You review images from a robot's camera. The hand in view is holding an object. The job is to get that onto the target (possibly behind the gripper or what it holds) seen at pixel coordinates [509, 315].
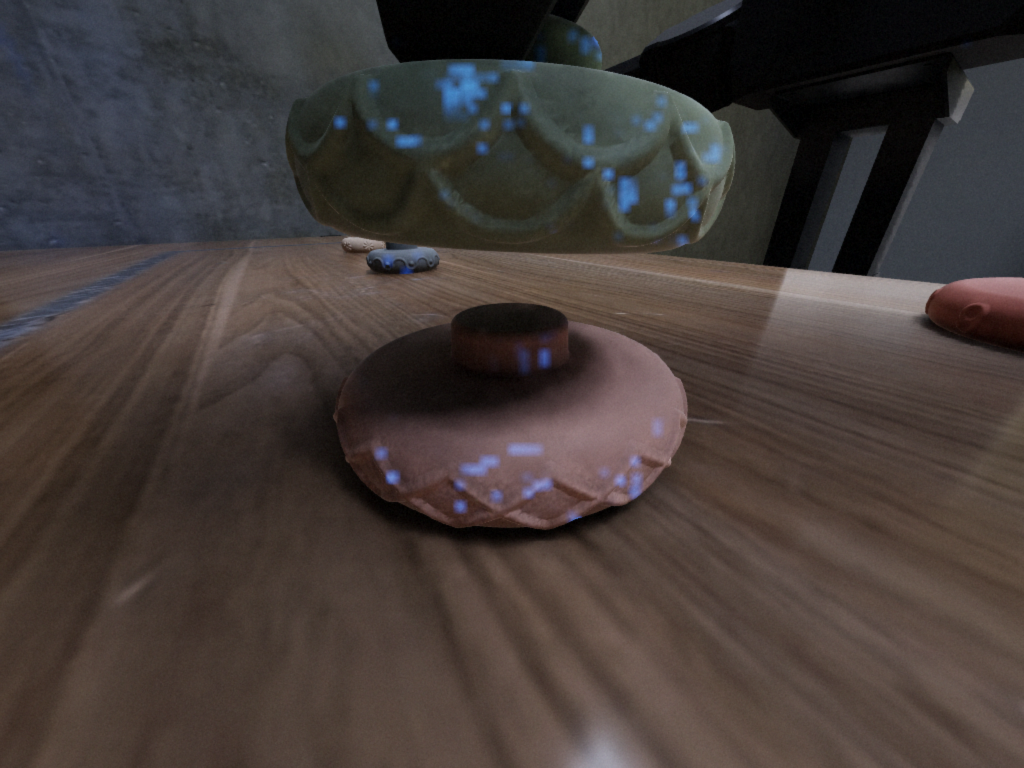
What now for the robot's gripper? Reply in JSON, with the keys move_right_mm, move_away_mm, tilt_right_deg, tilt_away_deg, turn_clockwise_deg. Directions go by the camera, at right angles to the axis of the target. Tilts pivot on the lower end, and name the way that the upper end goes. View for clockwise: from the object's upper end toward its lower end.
{"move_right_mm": -0.4, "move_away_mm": 4.0, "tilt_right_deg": -3, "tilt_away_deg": 0, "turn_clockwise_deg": 0}
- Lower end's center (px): (510, 236)
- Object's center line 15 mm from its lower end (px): (514, 139)
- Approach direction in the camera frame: [0.01, 0.89, 0.45]
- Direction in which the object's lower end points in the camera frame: [-0.04, 0.89, 0.45]
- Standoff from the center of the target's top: 16 mm
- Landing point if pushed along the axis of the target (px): (511, 320)
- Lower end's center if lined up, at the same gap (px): (507, 235)
